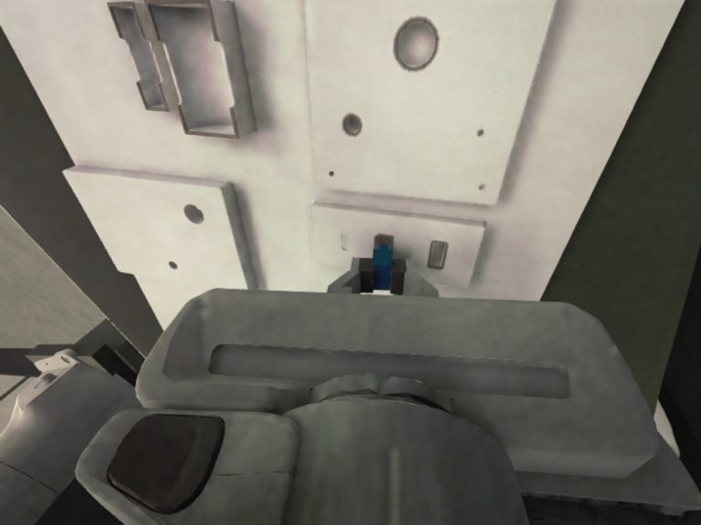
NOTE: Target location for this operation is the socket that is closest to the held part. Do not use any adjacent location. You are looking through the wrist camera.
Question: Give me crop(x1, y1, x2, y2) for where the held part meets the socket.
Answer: crop(320, 210, 420, 310)
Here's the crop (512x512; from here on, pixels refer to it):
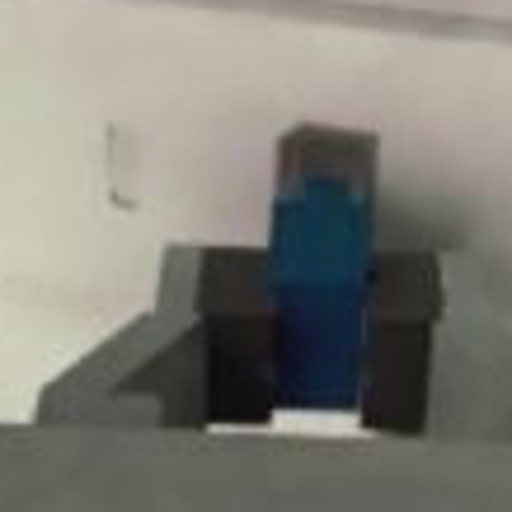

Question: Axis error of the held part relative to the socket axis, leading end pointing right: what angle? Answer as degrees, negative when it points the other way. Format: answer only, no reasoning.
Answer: -10

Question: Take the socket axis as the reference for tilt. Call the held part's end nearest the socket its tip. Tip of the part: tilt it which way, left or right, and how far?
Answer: 10° to the right

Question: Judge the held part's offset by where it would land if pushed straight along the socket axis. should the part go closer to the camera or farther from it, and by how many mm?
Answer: closer to the camera, 3.2 mm

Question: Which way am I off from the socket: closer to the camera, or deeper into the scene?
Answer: Deeper into the scene.

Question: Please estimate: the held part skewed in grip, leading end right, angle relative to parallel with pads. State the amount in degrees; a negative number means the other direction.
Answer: 0

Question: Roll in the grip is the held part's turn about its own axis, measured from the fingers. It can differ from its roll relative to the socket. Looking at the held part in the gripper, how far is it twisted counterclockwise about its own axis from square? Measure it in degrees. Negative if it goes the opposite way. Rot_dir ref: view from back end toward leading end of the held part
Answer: 2

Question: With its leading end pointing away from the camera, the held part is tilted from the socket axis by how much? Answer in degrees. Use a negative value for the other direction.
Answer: 2

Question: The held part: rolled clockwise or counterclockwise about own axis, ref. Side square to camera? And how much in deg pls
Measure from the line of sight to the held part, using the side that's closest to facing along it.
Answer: Counterclockwise, 1 degree

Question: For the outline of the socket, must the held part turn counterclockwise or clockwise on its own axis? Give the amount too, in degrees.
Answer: Clockwise, 3 degrees
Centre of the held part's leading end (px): x=320, y=229
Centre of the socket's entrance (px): x=323, y=194
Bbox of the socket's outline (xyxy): [281, 131, 367, 257]
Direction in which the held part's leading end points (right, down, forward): [0.10, -0.59, 0.80]
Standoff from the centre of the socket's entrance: 3.5 mm
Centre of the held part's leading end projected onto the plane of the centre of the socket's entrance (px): x=325, y=215
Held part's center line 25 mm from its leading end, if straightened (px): x=282, y=339
